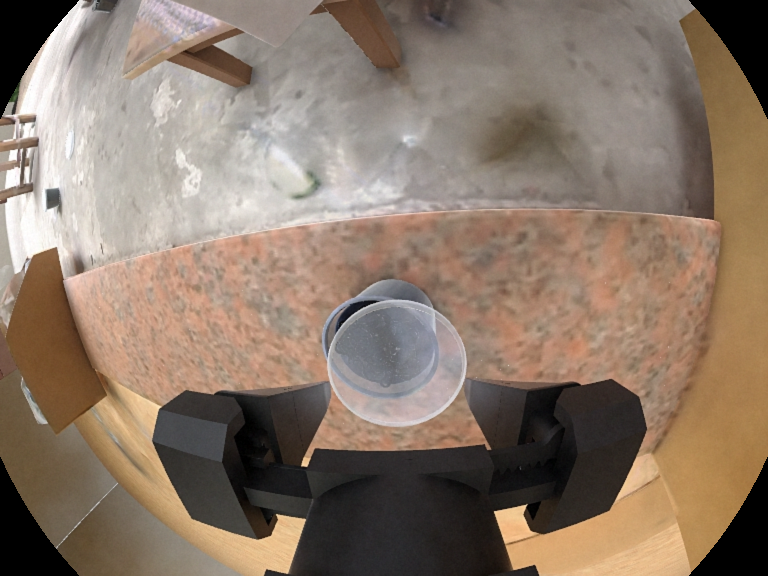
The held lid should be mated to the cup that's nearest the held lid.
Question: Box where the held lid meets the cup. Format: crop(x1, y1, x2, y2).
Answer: crop(280, 240, 590, 550)
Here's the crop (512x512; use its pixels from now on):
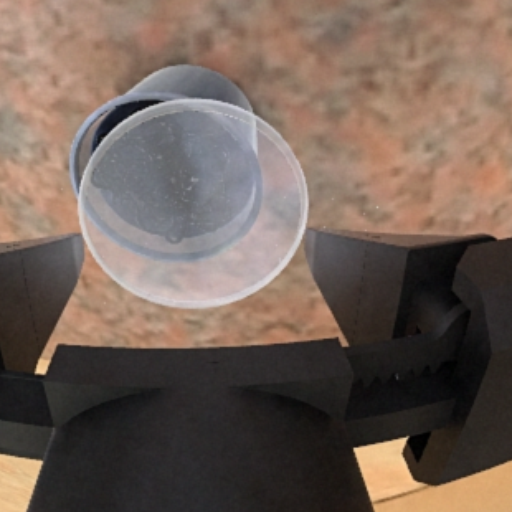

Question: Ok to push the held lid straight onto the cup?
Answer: Not yet. Tilt the held lid's back end 6.9 deg left and 13.2 deg farther from the camera, pivoting on its leading end. Move the held lid 14.2 mm left and 5.6 mm farther from the camera. Then guide it straight on.
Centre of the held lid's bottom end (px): (193, 209)
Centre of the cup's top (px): (161, 187)
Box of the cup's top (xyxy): [68, 94, 261, 264]
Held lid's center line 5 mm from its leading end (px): (193, 215)
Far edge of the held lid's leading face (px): (158, 296)
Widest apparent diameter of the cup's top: 199 px
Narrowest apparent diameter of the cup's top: 163 px
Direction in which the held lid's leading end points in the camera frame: [0.04, -0.16, 0.99]
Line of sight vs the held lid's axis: 24.9 deg
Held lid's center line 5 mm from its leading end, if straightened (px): (190, 217)
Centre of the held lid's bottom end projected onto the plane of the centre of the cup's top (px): (199, 190)
